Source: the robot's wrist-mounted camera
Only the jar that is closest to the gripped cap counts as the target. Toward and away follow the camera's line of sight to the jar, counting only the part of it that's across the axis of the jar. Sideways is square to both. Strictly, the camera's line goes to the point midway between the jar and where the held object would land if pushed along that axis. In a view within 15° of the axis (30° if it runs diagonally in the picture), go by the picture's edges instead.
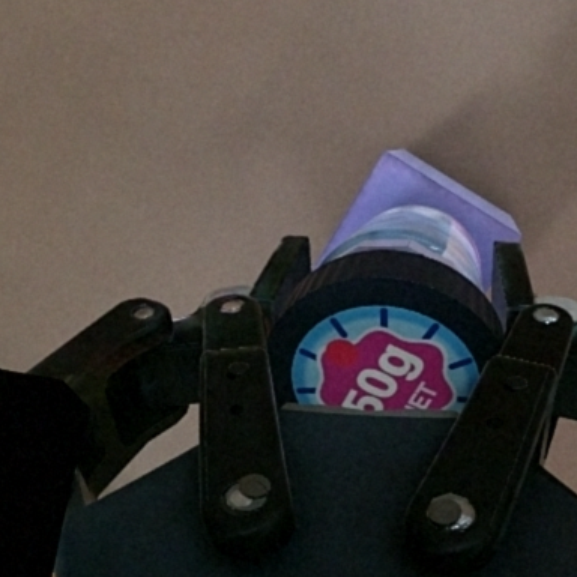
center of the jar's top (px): [387, 334]
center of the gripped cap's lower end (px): [390, 353]
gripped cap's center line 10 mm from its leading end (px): [385, 378]
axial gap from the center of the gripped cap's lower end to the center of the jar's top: 11 mm
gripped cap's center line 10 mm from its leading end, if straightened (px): [384, 369]
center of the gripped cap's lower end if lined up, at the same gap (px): [380, 350]
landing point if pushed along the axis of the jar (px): [396, 337]
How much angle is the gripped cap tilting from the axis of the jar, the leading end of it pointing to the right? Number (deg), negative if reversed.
-6
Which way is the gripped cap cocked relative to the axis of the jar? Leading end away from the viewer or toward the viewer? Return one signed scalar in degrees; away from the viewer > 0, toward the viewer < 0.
-11
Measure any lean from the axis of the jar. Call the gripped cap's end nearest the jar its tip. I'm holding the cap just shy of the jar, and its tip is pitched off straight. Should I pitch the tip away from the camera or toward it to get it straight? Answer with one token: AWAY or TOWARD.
AWAY
